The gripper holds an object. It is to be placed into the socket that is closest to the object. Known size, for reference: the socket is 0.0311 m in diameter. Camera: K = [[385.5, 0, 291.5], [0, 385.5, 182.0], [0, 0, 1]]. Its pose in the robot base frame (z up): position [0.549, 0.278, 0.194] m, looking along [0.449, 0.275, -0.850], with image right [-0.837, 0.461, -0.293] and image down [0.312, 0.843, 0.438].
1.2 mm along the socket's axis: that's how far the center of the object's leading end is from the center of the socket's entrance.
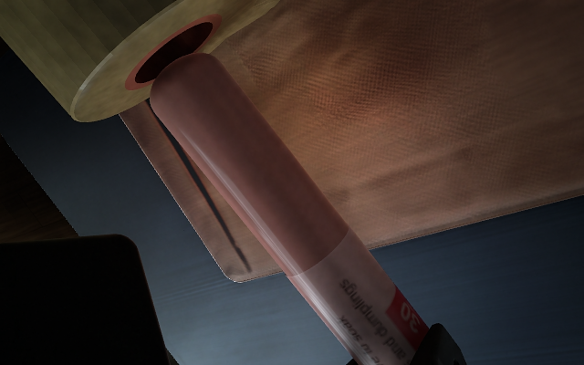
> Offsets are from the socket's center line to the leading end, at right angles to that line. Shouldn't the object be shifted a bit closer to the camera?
Yes

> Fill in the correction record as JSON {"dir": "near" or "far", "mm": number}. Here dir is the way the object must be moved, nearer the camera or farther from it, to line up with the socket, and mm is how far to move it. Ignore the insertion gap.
{"dir": "near", "mm": 7.6}

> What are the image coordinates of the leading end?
(172, 67)

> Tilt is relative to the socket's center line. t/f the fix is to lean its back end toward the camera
false

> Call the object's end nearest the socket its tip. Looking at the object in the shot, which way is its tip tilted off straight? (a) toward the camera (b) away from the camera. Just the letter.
b

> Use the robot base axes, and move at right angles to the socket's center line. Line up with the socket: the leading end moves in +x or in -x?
-x

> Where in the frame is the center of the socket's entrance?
(174, 53)

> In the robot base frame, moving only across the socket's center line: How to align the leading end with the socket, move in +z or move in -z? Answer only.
+z

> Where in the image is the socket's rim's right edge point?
(212, 24)

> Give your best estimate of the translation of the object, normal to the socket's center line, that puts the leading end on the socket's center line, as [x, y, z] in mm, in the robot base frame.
[-7.0, -1.2, 4.5]

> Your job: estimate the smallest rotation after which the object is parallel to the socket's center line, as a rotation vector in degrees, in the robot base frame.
[-4, -1, -3]

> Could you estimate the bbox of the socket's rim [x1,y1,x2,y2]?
[135, 22, 212, 83]

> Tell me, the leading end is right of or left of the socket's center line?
Left

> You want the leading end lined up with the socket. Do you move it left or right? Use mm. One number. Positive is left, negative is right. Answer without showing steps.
-3.5

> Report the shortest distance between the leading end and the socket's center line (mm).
8.4 mm
